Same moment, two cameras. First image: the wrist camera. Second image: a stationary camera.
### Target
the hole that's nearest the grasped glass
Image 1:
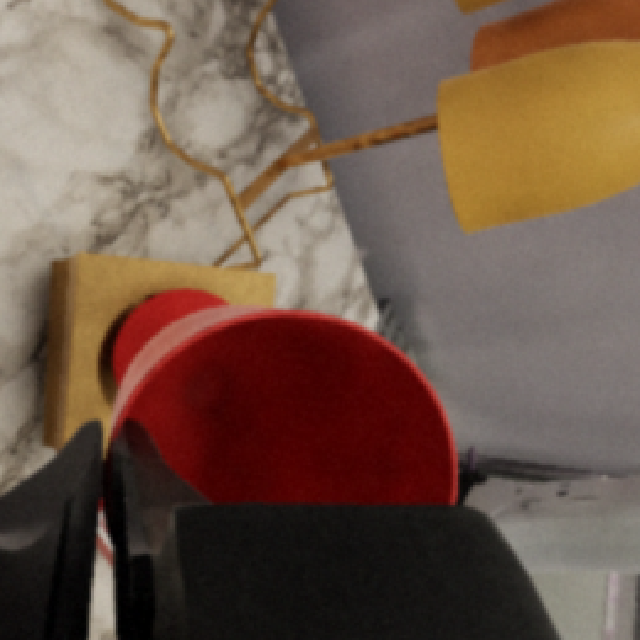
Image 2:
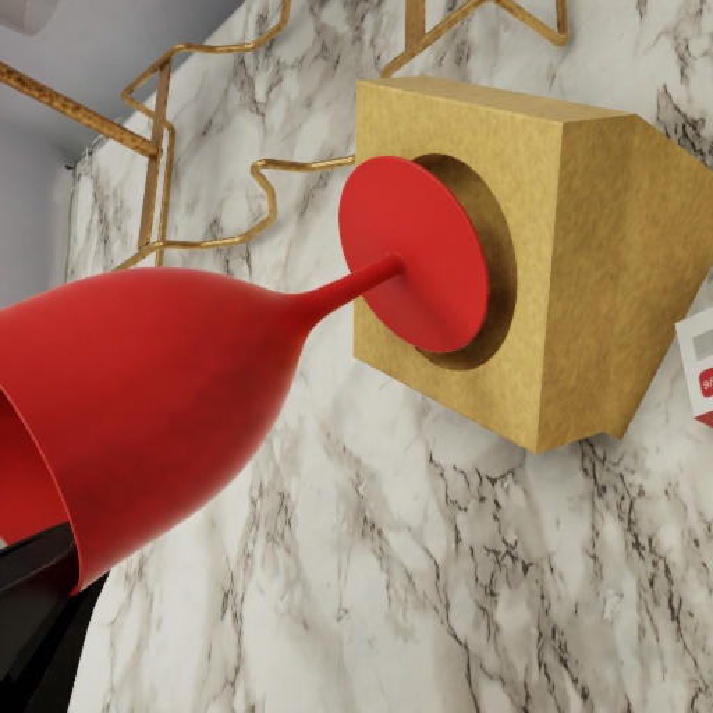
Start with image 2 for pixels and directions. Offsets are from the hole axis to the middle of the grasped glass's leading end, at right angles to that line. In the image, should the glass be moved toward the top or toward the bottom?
Bottom
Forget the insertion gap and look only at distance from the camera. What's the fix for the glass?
Move it toward the camera.
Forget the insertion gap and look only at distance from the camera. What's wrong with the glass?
Too far from the camera.
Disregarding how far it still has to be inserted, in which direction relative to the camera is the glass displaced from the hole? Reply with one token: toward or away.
away
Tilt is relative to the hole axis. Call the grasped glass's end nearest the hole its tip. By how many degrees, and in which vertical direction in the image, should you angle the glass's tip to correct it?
13° down
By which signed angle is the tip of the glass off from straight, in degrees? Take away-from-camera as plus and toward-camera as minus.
+3°
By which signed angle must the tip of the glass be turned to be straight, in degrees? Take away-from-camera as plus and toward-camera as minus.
-3°
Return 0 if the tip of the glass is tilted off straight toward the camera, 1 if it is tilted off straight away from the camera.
1
